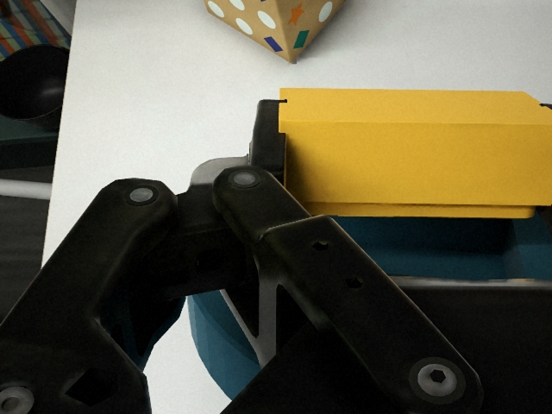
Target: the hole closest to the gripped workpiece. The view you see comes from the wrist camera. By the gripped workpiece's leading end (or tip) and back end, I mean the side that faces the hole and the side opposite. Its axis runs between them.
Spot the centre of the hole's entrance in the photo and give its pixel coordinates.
(400, 238)
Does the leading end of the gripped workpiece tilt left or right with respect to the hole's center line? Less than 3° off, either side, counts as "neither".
neither
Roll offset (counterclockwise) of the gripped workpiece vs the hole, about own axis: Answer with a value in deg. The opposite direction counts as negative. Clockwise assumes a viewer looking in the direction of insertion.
9
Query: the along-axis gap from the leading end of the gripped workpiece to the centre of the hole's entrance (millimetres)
20.4
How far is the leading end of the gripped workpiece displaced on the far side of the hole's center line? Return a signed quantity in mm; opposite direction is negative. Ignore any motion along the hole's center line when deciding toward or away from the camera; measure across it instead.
-10.4
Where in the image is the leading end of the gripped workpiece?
(403, 196)
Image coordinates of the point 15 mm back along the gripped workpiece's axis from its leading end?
(409, 139)
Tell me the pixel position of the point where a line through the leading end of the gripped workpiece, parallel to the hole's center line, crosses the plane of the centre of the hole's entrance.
(396, 260)
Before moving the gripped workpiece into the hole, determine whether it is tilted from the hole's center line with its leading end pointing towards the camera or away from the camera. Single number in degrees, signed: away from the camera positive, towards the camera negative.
-10
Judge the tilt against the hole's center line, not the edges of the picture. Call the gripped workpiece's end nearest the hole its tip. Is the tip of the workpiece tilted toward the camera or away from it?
toward
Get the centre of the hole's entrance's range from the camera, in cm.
18.7 cm
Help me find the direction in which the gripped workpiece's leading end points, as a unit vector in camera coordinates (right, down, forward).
[-0.01, 0.92, 0.39]
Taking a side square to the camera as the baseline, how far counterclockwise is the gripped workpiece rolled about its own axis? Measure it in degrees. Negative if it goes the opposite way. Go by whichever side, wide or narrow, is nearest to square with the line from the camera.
12
